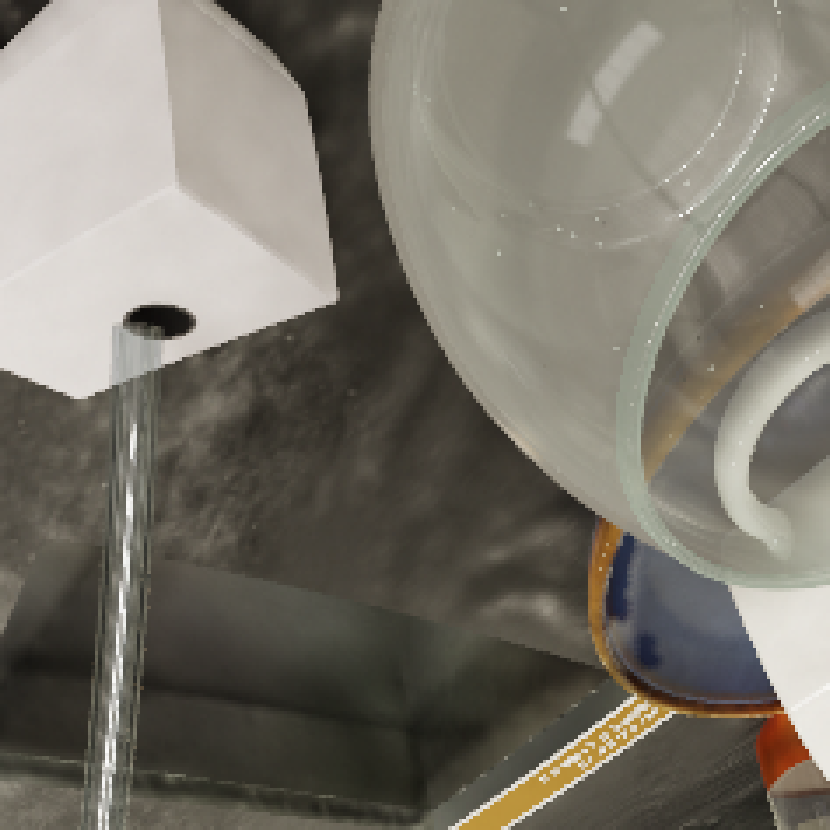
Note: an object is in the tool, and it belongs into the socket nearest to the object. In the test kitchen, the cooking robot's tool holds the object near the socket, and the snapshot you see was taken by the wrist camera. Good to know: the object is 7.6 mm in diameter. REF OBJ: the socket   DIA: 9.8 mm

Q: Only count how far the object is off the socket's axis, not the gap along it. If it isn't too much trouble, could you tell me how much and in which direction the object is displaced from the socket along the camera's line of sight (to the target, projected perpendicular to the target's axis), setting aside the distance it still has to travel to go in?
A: 5 mm toward the camera

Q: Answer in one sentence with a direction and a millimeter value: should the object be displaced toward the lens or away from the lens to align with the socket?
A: It should be displaced 5 mm away from the lens.

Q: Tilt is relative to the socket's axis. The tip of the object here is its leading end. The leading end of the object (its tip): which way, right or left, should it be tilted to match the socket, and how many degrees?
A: Left, 3.6°

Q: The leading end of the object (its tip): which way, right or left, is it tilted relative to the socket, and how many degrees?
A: Right, 3.6°

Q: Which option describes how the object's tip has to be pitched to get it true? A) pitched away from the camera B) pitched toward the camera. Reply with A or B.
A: A

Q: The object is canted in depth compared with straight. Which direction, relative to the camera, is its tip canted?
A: Toward the camera

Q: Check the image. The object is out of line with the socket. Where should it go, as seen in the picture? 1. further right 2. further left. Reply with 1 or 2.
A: 1

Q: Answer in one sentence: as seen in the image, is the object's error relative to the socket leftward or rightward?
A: Its error is leftward.

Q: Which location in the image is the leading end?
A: [137, 325]

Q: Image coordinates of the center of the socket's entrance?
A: [159, 322]

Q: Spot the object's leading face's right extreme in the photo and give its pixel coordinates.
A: [163, 327]

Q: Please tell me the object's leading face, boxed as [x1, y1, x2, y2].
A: [111, 322, 163, 329]

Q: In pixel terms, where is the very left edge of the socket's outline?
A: [127, 321]

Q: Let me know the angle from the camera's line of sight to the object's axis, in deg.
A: 82.7°

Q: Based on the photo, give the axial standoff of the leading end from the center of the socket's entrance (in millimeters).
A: 4 mm

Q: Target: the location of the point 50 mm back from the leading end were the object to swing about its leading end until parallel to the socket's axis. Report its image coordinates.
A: [137, 656]

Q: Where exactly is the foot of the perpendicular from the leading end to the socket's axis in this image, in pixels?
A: [160, 343]

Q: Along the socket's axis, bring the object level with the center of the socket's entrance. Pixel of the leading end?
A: [136, 304]
